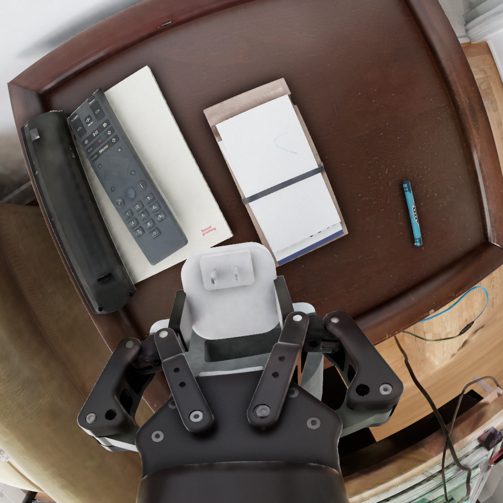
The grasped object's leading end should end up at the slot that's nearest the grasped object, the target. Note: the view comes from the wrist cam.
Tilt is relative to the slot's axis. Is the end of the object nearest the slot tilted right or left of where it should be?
left

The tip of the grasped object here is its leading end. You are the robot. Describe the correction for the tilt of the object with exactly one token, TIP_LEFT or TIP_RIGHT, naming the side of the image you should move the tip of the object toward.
TIP_RIGHT

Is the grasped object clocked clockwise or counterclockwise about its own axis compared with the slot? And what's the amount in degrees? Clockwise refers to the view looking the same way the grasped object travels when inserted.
clockwise, 2°

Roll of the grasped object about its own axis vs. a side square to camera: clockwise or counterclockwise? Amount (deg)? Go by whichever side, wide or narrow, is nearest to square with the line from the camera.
clockwise, 5°

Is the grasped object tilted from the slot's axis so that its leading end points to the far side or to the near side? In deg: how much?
near side, 14°
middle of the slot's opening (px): [247, 344]
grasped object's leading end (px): [238, 330]
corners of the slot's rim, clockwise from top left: [204, 339], [287, 326], [293, 348], [203, 363]
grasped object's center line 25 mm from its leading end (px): [232, 298]
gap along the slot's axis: 13.0 mm
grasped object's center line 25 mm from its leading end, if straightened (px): [231, 303]
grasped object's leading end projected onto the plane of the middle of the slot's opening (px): [241, 343]
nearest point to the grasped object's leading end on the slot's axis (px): [244, 332]
